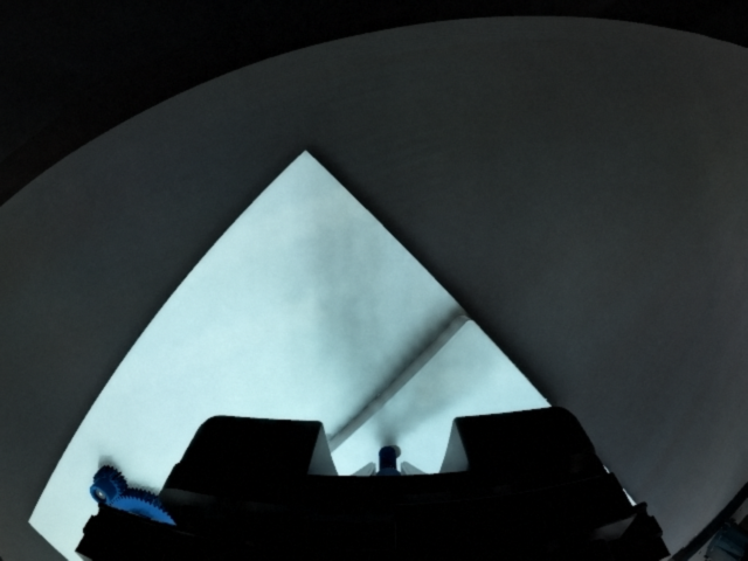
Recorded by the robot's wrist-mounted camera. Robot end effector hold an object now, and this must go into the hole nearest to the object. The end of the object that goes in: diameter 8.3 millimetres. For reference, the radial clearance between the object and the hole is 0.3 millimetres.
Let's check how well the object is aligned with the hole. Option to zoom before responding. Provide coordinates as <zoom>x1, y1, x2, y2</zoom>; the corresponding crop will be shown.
<zoom>310, 390, 430, 510</zoom>
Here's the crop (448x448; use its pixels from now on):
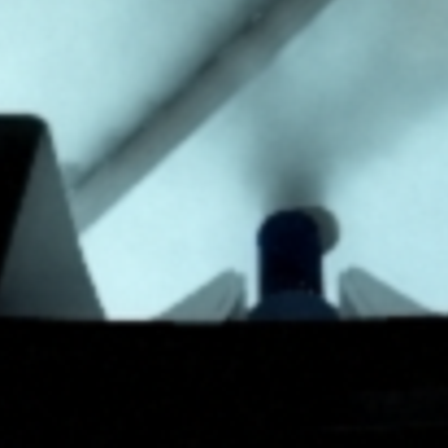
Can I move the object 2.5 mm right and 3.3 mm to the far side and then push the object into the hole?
No. Swing the object's rear end 8° right and 2° to the near side, pivoting on its leading end. Then make that move, and guide it straight in.
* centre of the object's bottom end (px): [288, 232]
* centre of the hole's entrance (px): [308, 233]
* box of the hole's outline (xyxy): [275, 205, 340, 260]
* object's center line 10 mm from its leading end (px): [289, 278]
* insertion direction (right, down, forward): [-0.11, -0.08, 0.99]
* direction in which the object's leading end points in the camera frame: [0.01, -0.16, 0.99]
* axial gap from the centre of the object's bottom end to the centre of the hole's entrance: 3.5 mm
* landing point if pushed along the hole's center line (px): [284, 219]
